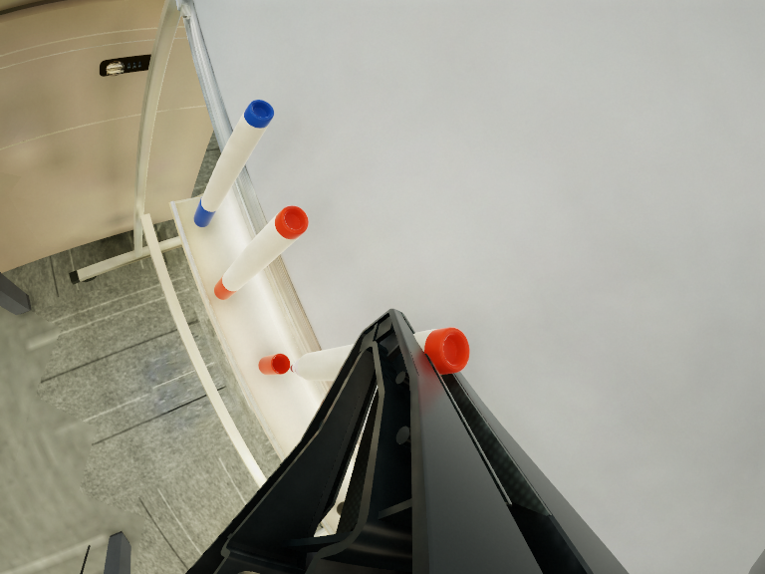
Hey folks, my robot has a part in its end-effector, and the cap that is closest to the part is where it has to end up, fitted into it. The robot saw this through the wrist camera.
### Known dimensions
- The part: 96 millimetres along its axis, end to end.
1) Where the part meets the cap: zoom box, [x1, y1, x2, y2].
[240, 320, 340, 420]
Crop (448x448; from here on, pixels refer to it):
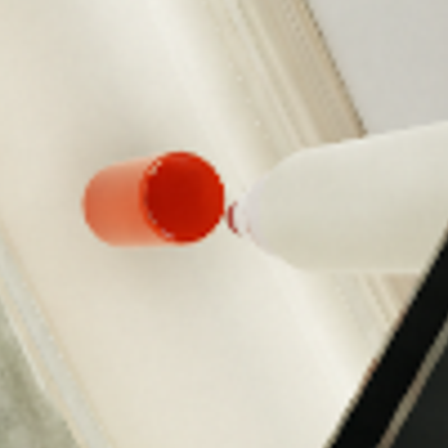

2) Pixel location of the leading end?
(232, 218)

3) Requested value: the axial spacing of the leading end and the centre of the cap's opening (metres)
0.0226 m

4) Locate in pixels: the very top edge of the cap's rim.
(178, 157)

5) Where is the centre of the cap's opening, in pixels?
(183, 197)

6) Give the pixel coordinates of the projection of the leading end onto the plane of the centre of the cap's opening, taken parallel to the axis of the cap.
(156, 224)

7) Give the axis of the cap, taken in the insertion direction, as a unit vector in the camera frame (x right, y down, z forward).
[-0.60, 0.23, 0.77]

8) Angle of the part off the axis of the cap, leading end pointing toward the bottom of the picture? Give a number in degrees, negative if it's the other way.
0

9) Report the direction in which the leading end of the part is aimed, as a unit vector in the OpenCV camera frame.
[-0.58, 0.23, 0.78]

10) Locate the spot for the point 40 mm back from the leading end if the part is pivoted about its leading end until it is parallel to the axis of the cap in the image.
(431, 200)

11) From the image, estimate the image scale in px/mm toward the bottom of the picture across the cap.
9.0

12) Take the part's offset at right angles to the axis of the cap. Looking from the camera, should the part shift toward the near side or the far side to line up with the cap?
Far side

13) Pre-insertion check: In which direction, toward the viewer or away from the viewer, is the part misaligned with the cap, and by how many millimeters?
Toward the viewer, 3.6 mm

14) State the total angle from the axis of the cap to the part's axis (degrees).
1 deg
